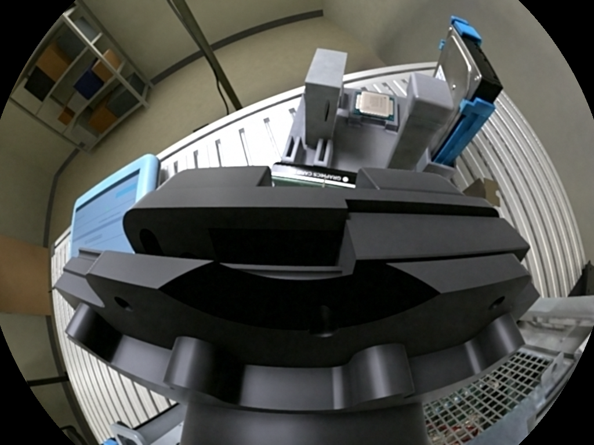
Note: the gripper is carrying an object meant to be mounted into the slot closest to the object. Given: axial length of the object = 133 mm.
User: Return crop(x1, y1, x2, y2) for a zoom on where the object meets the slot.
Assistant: crop(250, 50, 430, 230)
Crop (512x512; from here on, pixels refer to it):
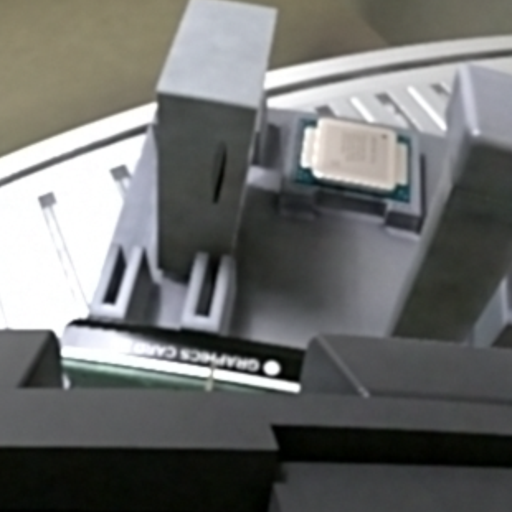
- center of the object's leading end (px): (209, 386)
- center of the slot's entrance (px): (217, 173)
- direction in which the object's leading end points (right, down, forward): [0.23, -0.95, 0.22]
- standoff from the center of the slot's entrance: 81.9 mm
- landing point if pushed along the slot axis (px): (254, 166)
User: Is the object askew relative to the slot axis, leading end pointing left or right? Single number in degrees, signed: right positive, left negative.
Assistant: -0.1
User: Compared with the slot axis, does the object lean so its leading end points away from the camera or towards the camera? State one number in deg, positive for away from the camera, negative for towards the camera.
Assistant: +0.1
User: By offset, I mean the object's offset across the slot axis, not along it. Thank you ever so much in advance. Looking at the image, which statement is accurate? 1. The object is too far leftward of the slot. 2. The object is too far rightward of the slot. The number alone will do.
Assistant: 2
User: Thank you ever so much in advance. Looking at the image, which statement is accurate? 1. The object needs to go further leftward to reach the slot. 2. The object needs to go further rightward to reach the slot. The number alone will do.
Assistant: 1
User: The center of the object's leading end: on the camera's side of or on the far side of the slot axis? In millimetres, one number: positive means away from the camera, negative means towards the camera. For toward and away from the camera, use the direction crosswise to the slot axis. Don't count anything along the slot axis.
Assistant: -7.7
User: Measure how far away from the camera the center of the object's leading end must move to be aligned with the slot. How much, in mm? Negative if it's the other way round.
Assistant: +7.7
